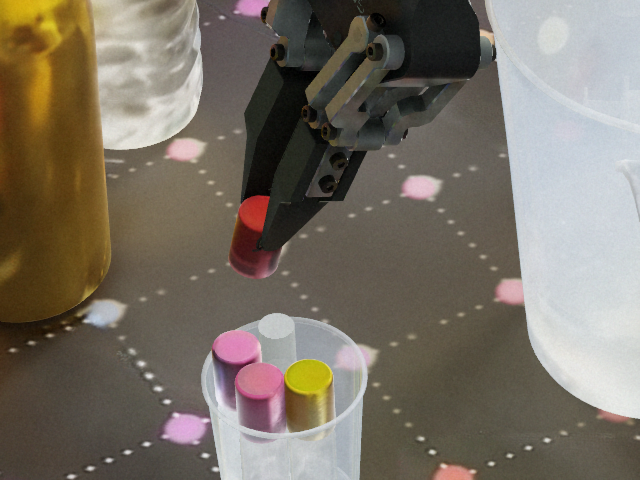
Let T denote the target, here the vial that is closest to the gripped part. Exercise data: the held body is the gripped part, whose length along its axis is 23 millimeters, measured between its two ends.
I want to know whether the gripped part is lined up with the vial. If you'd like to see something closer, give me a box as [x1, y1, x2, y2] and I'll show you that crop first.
[160, 110, 390, 340]
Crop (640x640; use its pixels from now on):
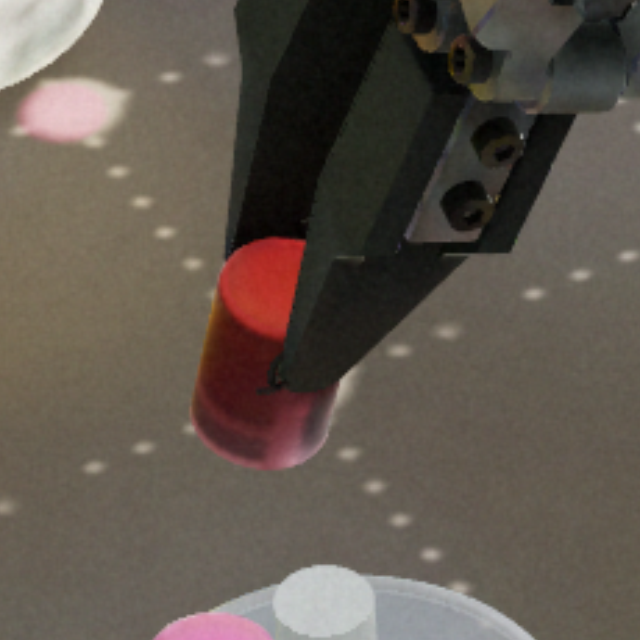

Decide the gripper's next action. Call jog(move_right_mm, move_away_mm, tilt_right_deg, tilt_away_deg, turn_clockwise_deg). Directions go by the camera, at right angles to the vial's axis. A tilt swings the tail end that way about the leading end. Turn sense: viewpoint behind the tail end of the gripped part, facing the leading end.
jog(6.3, 1.9, -11, 5, 0)

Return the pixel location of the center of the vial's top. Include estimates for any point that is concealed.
[323, 600]

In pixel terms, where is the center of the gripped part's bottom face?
[259, 417]

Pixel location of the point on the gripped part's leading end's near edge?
[261, 470]

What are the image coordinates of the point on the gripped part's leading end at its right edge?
[328, 422]

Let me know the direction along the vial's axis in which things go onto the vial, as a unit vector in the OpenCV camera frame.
[0.03, 0.73, 0.68]

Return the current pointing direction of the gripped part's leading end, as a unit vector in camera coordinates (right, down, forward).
[-0.17, 0.67, 0.72]

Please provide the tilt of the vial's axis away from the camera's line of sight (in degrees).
45

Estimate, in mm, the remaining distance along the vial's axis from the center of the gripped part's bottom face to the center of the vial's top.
33.5 mm

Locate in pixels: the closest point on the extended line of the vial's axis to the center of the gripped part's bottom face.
[311, 403]

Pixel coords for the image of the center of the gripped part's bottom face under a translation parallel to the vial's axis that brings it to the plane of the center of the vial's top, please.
[273, 615]

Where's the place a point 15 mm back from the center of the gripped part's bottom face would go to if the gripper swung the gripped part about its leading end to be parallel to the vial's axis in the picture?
[253, 326]
